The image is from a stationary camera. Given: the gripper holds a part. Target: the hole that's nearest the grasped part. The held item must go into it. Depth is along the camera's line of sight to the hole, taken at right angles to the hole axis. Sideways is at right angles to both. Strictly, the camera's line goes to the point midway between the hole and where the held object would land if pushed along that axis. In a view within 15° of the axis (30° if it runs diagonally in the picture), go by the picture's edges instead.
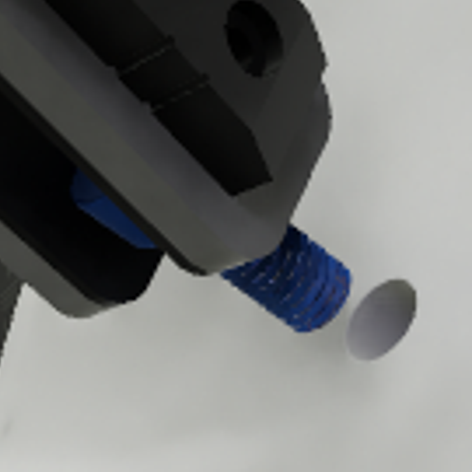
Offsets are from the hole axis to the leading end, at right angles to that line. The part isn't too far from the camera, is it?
Yes, it is.
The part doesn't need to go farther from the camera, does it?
No, it doesn't.
